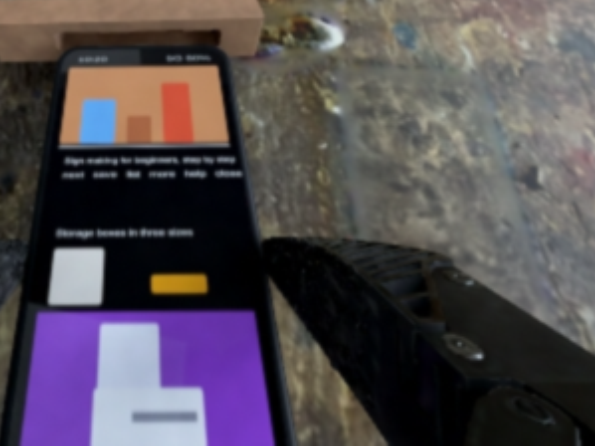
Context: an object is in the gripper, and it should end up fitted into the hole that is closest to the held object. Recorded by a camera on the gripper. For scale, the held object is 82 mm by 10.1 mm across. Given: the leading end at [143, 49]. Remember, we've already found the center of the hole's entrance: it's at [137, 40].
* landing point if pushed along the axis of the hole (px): [143, 40]
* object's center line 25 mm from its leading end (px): [143, 94]
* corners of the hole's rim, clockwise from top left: [53, 32], [222, 28], [219, 46], [57, 50]
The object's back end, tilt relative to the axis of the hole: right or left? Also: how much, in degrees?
0 deg
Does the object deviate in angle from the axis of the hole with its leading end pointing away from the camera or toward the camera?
toward
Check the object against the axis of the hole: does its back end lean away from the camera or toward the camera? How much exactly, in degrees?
13 deg away
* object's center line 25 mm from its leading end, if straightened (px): [143, 86]
